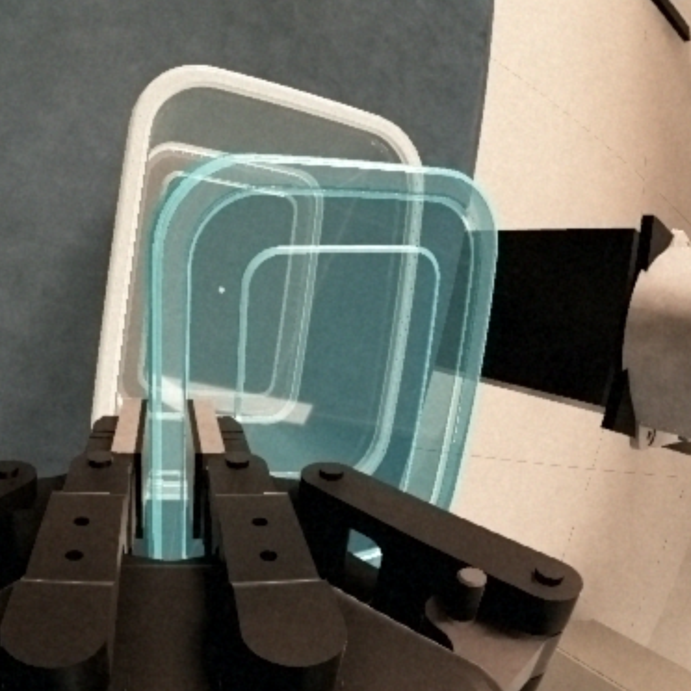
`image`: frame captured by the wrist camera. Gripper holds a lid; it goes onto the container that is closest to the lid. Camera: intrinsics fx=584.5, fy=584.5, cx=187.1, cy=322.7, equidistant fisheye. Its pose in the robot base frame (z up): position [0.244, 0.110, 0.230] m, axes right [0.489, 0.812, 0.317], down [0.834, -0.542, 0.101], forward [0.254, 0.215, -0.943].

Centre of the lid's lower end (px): (329, 396)
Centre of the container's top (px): (281, 296)
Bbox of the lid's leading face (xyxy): [146, 151, 487, 609]
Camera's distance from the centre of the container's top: 19.7 cm
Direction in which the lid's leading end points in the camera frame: [-0.29, -0.26, 0.92]
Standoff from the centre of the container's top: 21 mm
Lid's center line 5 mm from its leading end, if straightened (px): (337, 400)
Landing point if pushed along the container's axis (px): (297, 384)
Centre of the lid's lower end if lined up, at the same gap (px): (312, 300)

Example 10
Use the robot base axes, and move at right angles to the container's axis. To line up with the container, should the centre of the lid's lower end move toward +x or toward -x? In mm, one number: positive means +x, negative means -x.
-30

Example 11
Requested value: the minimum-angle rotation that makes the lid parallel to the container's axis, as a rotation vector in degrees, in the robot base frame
[-6, -7, 0]

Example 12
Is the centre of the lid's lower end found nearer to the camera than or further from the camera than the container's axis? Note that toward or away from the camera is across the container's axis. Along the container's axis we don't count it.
Further

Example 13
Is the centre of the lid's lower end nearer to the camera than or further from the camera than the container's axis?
Further

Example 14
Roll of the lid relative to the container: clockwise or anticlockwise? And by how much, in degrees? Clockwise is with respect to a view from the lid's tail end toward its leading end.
Anticlockwise, 9.7°

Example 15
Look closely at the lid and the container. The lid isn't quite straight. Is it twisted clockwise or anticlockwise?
anticlockwise

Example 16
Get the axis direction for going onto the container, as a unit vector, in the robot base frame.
[0.00, 0.00, -1.00]

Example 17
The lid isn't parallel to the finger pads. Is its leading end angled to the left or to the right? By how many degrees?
Left, 15.0°

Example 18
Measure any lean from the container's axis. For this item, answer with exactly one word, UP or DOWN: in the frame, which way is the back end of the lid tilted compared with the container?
DOWN

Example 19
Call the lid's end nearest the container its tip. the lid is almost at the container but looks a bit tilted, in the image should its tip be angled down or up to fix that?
its tip should be angled down.

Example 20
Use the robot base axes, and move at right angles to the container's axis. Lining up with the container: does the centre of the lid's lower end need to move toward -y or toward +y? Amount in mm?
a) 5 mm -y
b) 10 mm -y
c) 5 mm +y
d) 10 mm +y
d

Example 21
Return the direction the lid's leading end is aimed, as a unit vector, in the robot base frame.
[-0.13, 0.10, -0.99]
